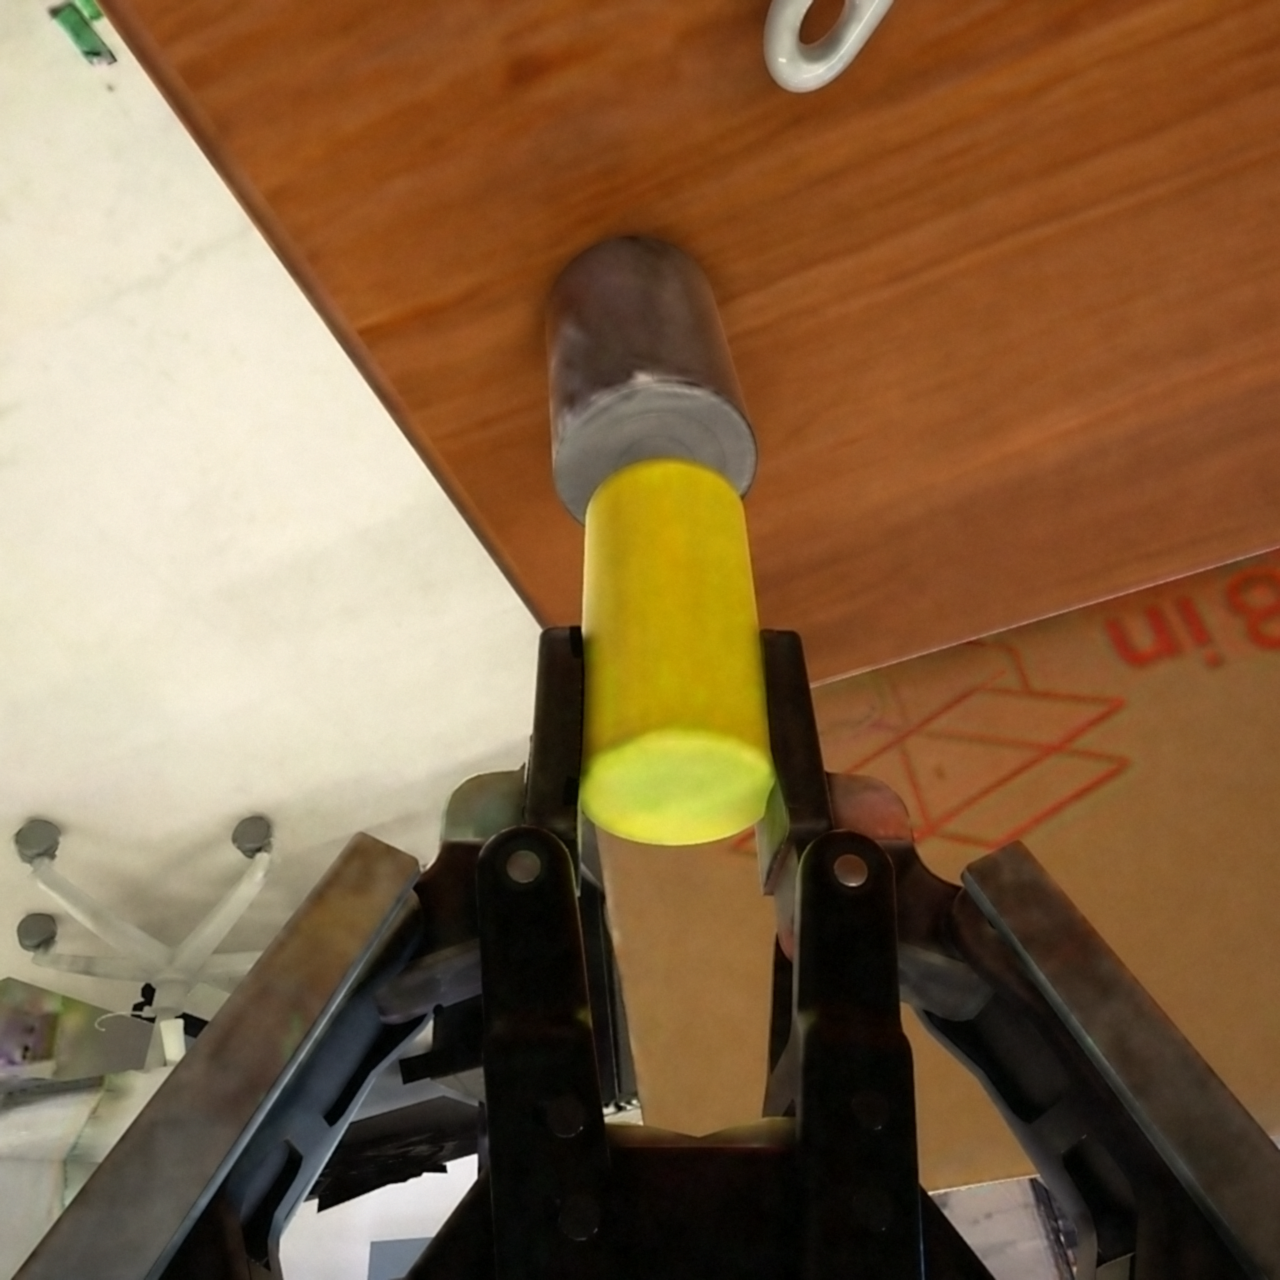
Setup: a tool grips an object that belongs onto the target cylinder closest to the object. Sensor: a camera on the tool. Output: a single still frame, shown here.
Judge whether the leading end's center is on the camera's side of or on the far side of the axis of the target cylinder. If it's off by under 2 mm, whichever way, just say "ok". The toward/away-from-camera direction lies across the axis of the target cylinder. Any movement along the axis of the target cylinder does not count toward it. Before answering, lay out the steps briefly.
Leading end at (664, 518), target cylinder at (656, 472)
Gap along the axis ≈ 22.5 mm
Pushed straight on, it lands at (652, 446)
Its miss has a component of 26.4 px towards the camera
Scale that way ≈ 3.88 px/mm
Offset = 26.4 / 3.88 = 6.8 mm
Answer: camera's side

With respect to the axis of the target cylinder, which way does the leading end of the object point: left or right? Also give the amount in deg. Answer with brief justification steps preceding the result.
Leading end at (664, 518)
50 mm back along its center line: (675, 739)
If it were straight, that would be at (701, 734)
The difference has a component of 27.1 px left
At about 6.53 px/mm, that's 27.1 / 6.53 = 4.2 mm
Its tail end leans asin(4.2 / 50) = 5° that way, so its leading end points right
Answer: 5 deg right

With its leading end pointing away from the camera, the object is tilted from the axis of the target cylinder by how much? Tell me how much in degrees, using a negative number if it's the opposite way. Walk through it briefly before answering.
If it were straight, the object would be seen about 42° from end-on
It's seen about 42° from end-on
Its tail end leans 42 - 42 = 0°
Answer: 0

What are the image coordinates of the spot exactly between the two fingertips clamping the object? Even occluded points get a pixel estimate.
(670, 660)

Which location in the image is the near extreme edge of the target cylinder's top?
(641, 384)

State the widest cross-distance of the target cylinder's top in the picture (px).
206

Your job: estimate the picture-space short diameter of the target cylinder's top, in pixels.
163

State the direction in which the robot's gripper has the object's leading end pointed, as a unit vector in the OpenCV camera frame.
[-0.01, -0.76, 0.65]

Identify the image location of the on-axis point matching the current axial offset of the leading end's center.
(669, 544)

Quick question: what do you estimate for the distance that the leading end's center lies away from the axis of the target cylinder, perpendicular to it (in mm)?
6.8
